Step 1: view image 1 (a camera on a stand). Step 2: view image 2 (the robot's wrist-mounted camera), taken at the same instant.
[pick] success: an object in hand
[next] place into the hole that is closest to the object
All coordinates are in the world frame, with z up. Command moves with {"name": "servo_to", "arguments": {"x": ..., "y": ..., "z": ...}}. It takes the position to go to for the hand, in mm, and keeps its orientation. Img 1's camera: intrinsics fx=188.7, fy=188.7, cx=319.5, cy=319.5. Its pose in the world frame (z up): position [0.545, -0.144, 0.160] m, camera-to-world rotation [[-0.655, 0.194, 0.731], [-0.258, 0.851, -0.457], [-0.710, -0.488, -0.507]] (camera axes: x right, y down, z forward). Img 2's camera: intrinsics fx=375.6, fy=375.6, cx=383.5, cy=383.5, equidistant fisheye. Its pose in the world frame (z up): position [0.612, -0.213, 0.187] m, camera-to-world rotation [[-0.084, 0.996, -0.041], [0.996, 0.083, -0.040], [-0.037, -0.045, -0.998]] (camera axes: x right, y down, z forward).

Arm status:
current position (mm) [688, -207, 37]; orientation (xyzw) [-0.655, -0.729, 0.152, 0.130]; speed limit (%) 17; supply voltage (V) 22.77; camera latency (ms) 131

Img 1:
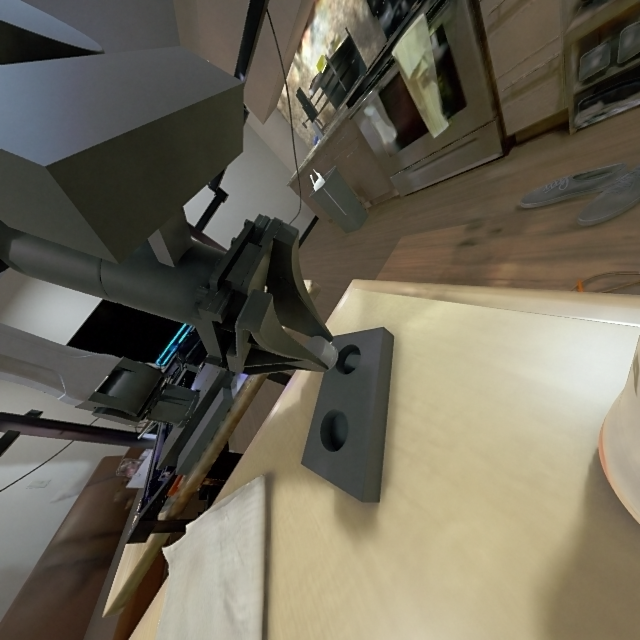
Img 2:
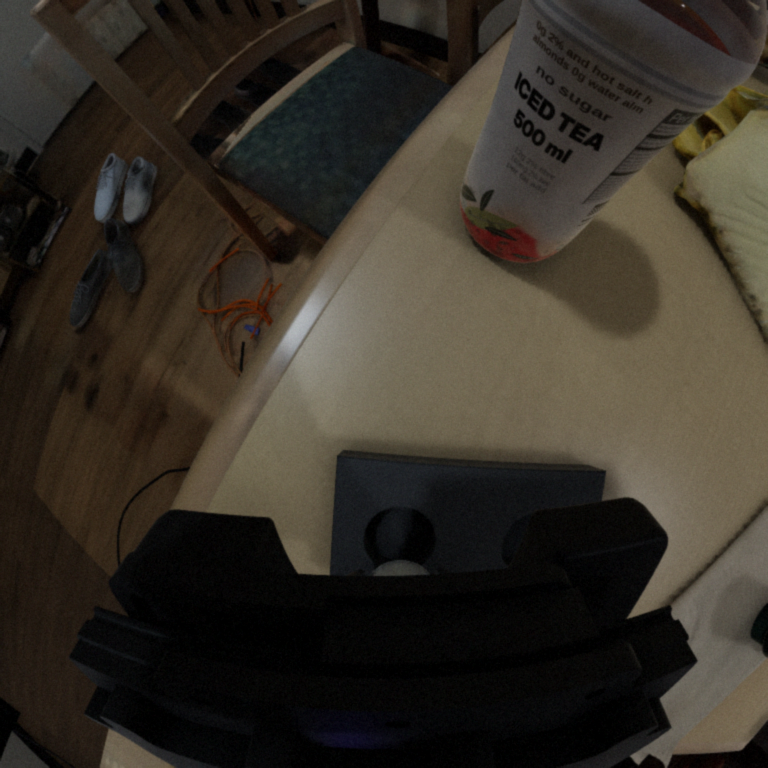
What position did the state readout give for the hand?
[688, -207, 37]
